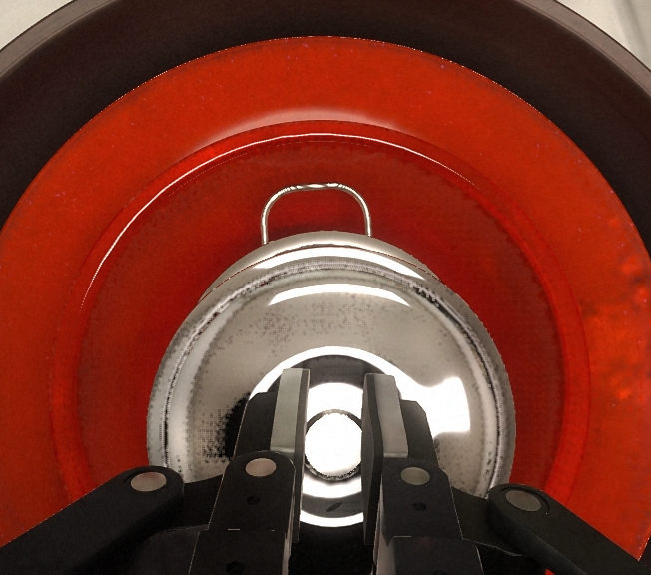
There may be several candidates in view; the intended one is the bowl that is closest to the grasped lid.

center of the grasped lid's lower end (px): [333, 430]
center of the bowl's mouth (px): [326, 381]
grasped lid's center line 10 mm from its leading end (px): [334, 438]
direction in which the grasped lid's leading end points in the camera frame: [-0.05, 0.01, 1.00]
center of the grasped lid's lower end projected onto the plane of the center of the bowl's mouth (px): [331, 423]
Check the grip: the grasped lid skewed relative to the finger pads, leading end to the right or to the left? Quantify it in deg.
0°
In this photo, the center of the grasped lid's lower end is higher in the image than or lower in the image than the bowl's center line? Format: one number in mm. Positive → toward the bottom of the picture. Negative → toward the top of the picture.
12.4
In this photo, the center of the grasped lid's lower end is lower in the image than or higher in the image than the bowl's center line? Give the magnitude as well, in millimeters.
12.4 mm lower
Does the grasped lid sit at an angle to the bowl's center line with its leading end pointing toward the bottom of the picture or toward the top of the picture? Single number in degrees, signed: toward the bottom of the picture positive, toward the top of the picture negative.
-7
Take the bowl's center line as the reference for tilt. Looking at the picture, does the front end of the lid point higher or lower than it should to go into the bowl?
higher
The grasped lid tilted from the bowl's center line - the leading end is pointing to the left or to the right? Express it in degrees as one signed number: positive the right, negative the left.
0
